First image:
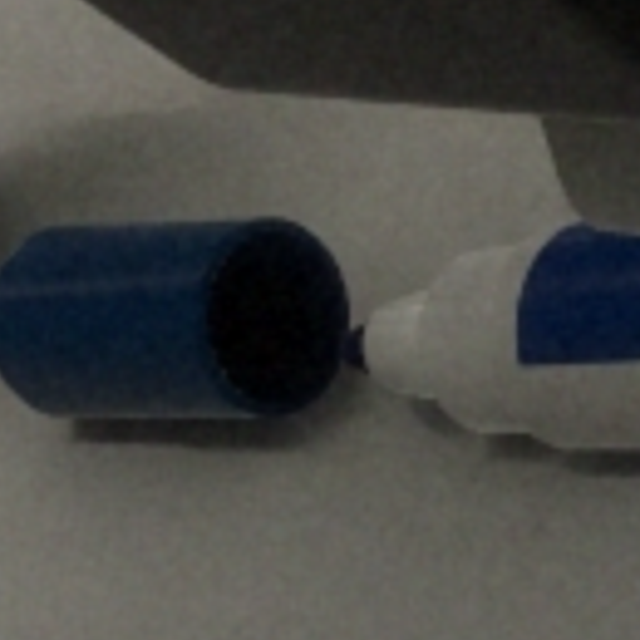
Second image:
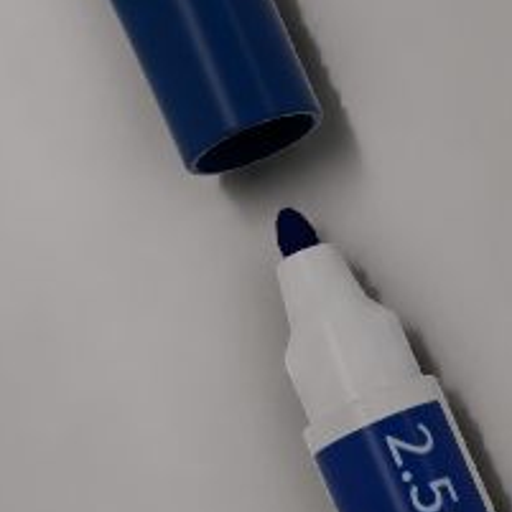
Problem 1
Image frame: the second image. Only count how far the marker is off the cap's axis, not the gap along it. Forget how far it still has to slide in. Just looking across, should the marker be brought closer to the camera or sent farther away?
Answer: closer
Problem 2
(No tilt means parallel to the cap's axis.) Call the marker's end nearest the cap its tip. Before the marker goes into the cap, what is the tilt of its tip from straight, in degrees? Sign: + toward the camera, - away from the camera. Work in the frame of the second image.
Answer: -2°
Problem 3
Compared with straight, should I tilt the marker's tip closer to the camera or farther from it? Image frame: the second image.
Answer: Closer to the camera.
